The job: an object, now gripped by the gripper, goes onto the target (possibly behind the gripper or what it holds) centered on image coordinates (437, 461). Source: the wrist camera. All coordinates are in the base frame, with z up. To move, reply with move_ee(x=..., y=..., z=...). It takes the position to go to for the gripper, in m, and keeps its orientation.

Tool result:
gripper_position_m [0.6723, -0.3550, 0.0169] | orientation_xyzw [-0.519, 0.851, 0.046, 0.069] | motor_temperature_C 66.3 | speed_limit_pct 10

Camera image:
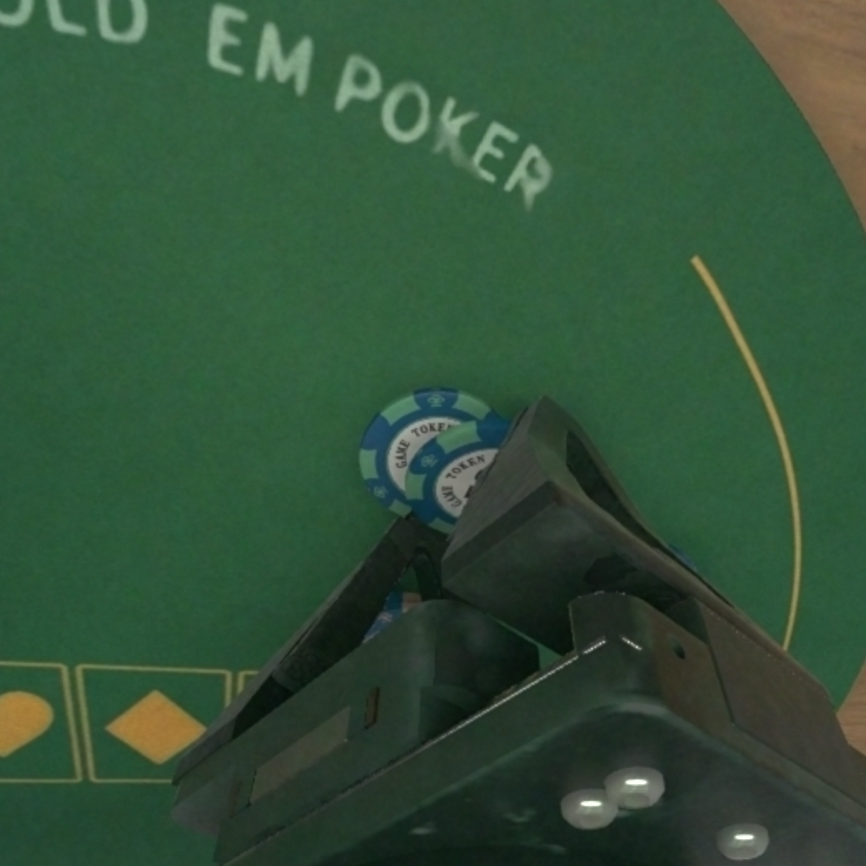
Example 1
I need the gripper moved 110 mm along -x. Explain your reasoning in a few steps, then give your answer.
Now at [0.6723, -0.3550, 0.0169]
Move by [-0.1100, 0.0000, 0.0000]
x: 0.6723 - 0.1100 = 0.5623
y: -0.3550 + 0.0000 = -0.3550
z: 0.0169 + 0.0000 = 0.0169
=> move_ee(x=0.5623, y=-0.3550, z=0.0169)
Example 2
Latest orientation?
[-0.519, 0.851, 0.046, 0.069]
